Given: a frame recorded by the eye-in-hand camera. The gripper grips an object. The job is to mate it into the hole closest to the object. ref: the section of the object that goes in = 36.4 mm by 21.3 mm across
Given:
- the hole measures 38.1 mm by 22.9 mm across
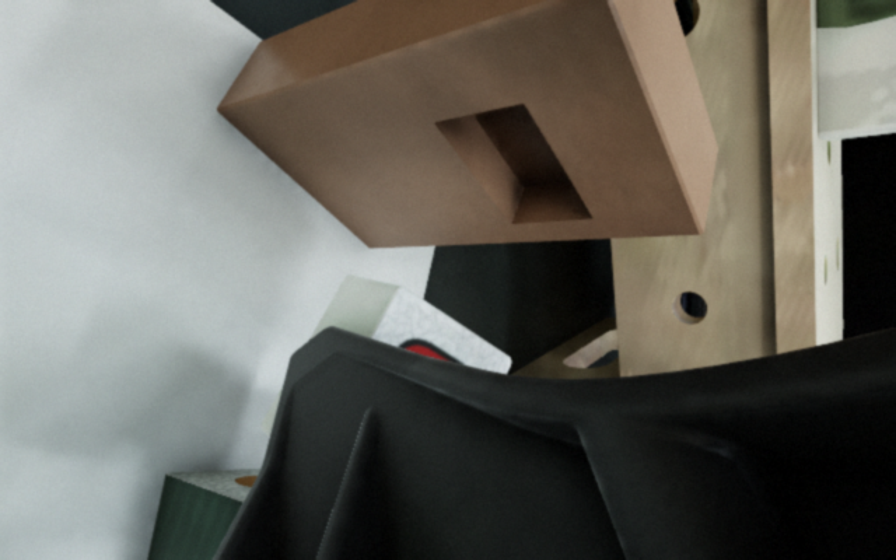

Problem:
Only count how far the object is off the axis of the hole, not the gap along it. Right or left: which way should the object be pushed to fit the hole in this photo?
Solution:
It should be pushed to the right.
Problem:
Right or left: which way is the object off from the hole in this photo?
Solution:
It's off to the left.
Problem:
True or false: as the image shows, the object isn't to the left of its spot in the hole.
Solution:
False
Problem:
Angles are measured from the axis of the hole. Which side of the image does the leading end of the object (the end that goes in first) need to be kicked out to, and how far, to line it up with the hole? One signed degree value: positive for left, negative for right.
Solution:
7°
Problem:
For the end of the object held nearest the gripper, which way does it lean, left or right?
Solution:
left
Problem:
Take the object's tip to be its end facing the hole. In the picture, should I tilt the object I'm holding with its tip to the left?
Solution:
Yes
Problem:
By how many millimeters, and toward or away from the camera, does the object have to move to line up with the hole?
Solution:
10.5 mm toward the camera.
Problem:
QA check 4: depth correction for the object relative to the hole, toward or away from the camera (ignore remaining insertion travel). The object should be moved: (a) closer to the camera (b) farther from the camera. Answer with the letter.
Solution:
a
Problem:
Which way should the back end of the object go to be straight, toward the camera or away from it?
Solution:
Toward the camera, by 12°.
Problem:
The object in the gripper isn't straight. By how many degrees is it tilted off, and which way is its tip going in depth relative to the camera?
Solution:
12°, tip toward the camera
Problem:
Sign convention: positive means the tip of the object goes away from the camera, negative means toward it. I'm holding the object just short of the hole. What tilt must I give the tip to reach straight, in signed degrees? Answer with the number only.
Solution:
12
